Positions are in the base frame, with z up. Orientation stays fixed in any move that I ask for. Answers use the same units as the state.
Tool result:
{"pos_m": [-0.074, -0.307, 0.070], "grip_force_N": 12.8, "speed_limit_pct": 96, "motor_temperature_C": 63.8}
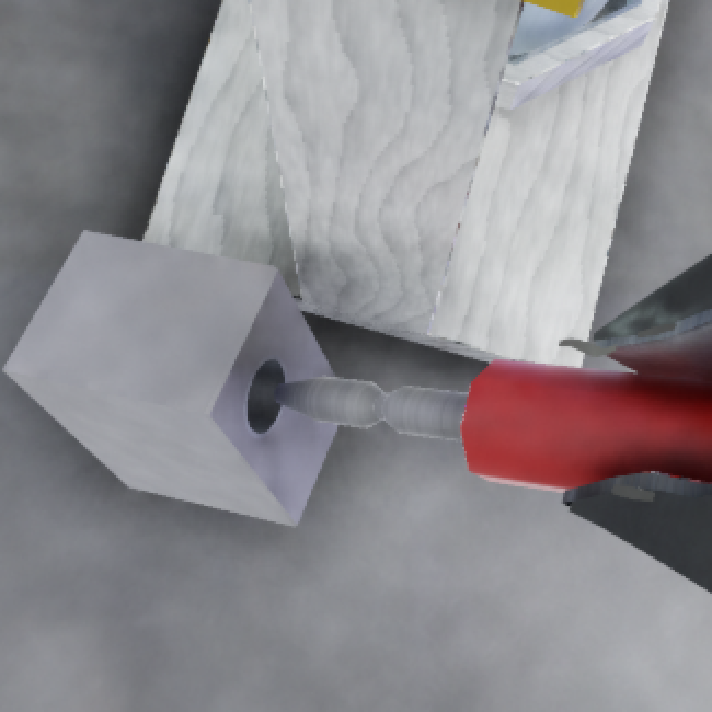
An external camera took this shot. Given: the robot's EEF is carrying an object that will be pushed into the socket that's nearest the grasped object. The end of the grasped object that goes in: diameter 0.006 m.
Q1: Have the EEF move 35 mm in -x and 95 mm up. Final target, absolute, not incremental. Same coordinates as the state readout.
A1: [-0.109, -0.307, 0.165]
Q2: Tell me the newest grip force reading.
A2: 12.8 N
